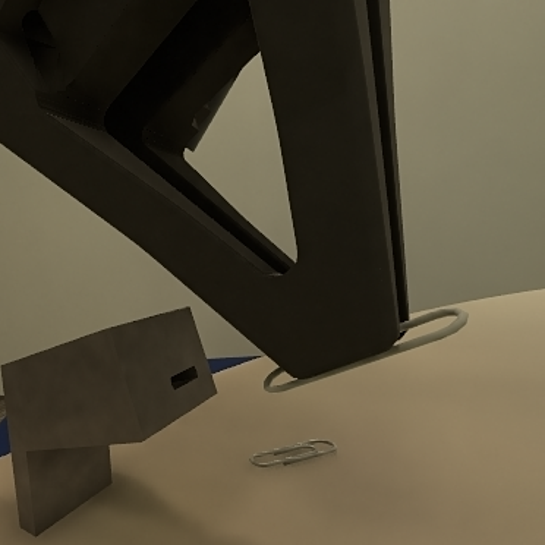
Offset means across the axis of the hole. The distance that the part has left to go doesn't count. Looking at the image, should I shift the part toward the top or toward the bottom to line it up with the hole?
Shift it toward the top of the image.

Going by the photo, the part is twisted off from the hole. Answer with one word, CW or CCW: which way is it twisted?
CCW

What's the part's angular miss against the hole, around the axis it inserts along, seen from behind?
17.7 degrees counterclockwise

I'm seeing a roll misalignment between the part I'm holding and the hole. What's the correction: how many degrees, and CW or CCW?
17.7° CW

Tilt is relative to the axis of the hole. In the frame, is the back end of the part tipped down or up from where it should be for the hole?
up

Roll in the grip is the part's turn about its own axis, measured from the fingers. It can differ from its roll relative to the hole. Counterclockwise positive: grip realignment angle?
-21.1°
